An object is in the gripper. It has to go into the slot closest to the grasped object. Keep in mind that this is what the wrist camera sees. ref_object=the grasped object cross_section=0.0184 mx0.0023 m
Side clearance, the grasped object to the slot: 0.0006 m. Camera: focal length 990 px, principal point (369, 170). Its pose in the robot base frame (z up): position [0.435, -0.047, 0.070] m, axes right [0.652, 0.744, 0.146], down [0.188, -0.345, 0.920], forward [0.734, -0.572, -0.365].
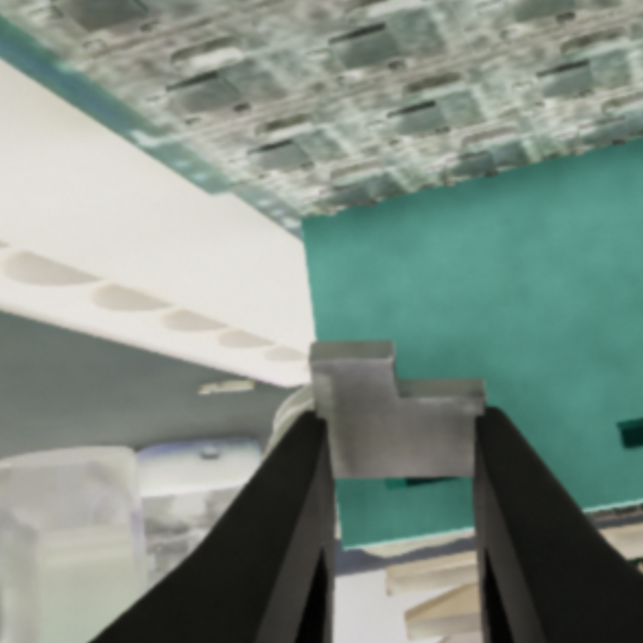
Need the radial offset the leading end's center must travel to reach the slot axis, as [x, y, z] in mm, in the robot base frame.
[0.0, -0.1, -1.7]
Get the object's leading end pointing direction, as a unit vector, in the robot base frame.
[0.62, -0.58, 0.53]
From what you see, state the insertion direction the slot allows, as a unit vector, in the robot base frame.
[0.91, -0.41, 0.00]
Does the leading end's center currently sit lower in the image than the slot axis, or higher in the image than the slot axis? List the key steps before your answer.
Leading end at (403, 470), slot at (450, 466)
Gap along the axis ≈ 27.6 mm
Pushed straight in, it lands at (453, 478)
Its miss has a component of 12.6 px down in the image
Scale that way ≈ 7.44 px/mm
Offset = 12.6 / 7.44 = 1.7 mm
Final answer: lower
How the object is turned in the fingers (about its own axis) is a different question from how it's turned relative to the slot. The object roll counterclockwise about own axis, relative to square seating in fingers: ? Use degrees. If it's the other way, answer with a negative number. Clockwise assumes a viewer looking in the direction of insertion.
0
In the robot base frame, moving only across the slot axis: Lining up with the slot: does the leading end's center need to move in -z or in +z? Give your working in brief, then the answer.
Move right ≈ -0.4 mm, along [0.41, 0.90, 0.15]
Move down in the image ≈ -1.7 mm, along [-0.06, -0.14, 0.99]
z: -0.4 × 0.15 + -1.7 × 0.99 = -1.7 mm
Final answer: -z
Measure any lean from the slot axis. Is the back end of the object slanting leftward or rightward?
It slants rightward.
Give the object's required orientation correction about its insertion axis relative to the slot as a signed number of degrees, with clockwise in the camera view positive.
-4°
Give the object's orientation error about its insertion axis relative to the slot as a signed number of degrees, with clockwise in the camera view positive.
4°
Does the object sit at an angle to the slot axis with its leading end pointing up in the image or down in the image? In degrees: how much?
down, 34 deg
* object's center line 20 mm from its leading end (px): (397, 349)
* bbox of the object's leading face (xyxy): [322, 461, 484, 480]
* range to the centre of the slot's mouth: 14.6 cm
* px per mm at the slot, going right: 7.0
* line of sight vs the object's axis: 37 deg
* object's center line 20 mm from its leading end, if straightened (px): (350, 462)
